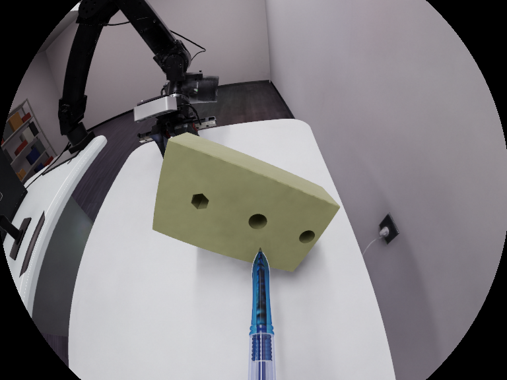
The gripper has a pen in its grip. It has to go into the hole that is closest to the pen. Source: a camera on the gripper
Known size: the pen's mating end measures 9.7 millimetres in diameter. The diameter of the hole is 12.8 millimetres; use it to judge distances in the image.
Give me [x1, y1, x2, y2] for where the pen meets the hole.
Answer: [210, 200, 330, 320]
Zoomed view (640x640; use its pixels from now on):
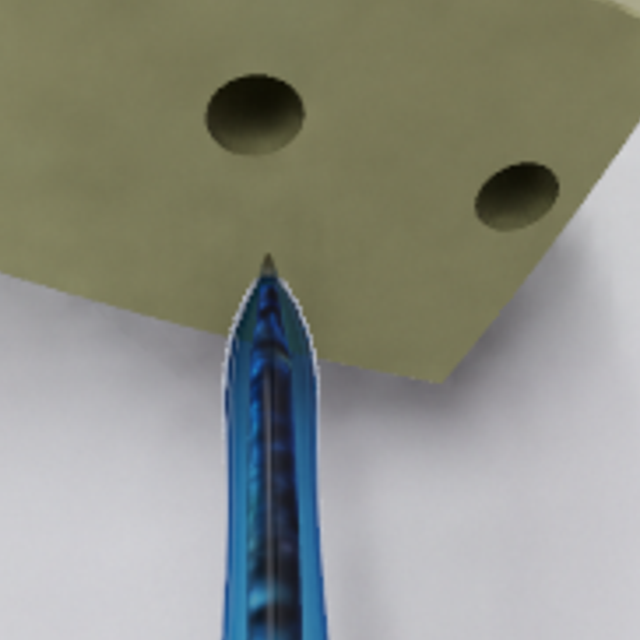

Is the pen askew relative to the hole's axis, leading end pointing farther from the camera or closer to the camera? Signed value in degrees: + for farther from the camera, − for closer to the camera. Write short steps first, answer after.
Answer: If it were straight, the pen would be seen about 43° from end-on
It's seen about 44° from end-on
Its rear end leans 44 - 43 = 1° farther from the camera, so its leading end points closer to the camera
So: -1

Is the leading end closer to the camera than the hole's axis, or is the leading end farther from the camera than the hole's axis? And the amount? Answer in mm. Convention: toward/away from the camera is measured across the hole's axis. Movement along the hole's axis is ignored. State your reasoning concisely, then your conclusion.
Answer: Leading end at (268, 254), hole at (255, 116)
Gap along the axis ≈ 18.8 mm
Pushed straight in, it lands at (257, 158)
Its miss has a component of 42.0 px farther from the camera
Scale that way ≈ 6.17 px/mm
Offset = 42.0 / 6.17 = 6.8 mm
So: farther, 6.8 mm

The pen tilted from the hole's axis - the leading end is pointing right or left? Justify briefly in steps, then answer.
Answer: Leading end at (268, 254)
30 mm back along its center line: (272, 468)
If it were straight, that would be at (290, 466)
The difference has a component of 18.4 px left
At about 10.82 px/mm, that's 18.4 / 10.82 = 1.7 mm
Its rear end leans asin(1.7 / 30) = 3° that way, so its leading end points right
So: right

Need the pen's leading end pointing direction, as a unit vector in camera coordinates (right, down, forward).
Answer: [0.01, -0.42, 0.91]

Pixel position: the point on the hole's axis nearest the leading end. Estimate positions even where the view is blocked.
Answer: (265, 210)
